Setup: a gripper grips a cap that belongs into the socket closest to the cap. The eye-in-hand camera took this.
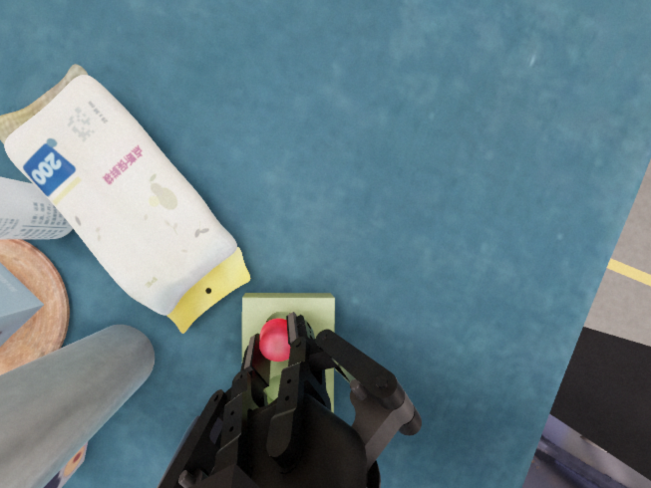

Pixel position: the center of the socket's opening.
[282, 328]
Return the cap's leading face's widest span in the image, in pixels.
36 px
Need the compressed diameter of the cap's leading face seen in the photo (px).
31 px
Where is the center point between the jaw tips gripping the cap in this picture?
[278, 336]
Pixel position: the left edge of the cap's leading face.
[260, 333]
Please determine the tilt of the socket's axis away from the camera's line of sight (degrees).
22 degrees
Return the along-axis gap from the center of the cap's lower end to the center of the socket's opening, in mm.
17.6 mm
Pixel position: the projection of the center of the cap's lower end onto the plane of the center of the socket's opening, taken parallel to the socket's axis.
[278, 326]
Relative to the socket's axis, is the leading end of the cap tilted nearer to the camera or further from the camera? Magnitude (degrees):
nearer, 13 degrees
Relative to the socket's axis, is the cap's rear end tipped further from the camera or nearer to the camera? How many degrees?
further, 13 degrees
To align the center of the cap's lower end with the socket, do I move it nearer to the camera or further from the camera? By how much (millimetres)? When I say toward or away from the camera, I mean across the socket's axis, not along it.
further, 2.3 mm
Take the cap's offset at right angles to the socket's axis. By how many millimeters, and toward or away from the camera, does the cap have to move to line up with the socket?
2.3 mm away from the camera.
